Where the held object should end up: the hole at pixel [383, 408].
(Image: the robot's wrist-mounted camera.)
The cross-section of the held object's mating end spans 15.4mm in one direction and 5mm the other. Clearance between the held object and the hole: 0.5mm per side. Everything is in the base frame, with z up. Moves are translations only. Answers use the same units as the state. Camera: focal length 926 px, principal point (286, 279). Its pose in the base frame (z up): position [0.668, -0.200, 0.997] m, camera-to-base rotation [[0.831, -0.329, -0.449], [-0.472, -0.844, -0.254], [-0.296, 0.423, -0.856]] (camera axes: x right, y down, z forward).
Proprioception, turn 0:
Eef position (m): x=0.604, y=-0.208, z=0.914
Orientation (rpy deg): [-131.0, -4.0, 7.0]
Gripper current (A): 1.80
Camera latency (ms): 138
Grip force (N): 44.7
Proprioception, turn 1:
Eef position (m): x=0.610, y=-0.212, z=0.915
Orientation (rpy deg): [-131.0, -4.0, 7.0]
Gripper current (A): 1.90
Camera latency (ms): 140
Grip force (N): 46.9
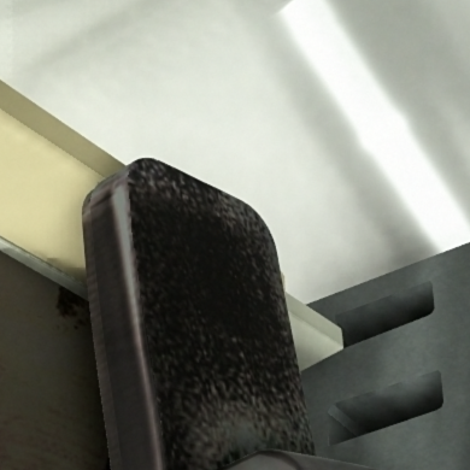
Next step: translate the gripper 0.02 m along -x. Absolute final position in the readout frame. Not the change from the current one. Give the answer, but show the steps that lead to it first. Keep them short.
Now at x=0.610, y=-0.212, z=0.915
Move by x=-0.020, y=0.000, z=0.000
x: 0.610 - 0.020 = 0.590
y: -0.212 + 0.000 = -0.212
z: 0.915 + 0.000 = 0.915
Answer: x=0.590, y=-0.212, z=0.915
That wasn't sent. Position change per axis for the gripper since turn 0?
x=0.006, y=-0.004, z=0.001
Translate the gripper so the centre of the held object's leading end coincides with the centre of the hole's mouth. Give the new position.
x=0.616, y=-0.221, z=0.916
